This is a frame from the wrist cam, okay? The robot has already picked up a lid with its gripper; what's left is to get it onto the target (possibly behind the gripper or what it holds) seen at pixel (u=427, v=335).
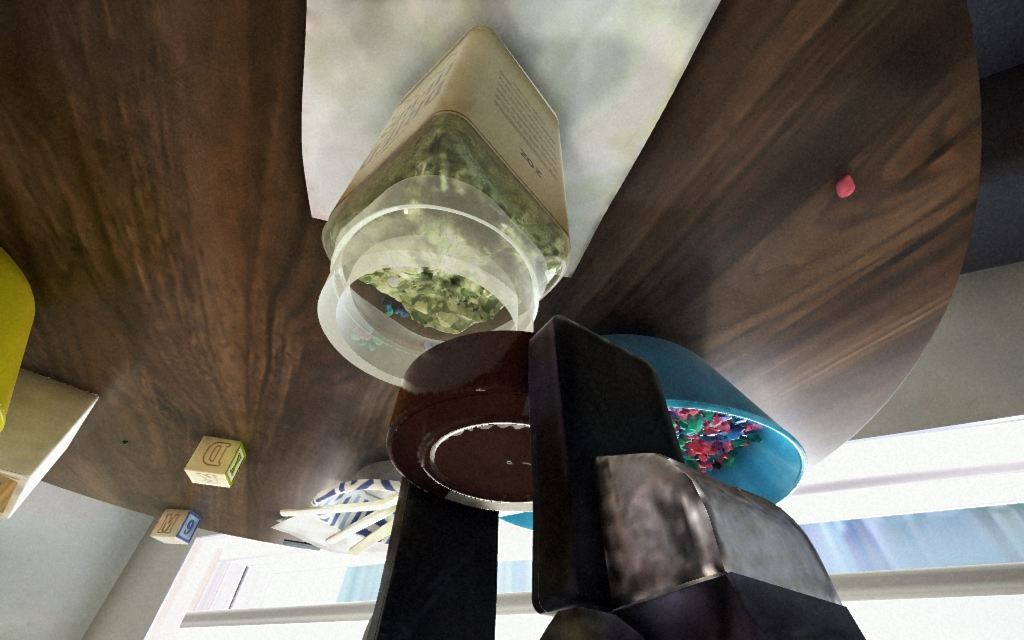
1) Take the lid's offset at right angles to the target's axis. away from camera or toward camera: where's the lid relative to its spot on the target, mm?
away from camera, 15.0 mm
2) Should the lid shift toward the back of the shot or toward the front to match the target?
Toward the front
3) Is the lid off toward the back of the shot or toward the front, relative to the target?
Toward the back
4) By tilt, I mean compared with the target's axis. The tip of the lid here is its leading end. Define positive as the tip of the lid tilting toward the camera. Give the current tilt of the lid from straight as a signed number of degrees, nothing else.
-3
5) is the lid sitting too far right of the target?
yes
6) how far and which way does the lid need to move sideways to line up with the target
17.6 mm left
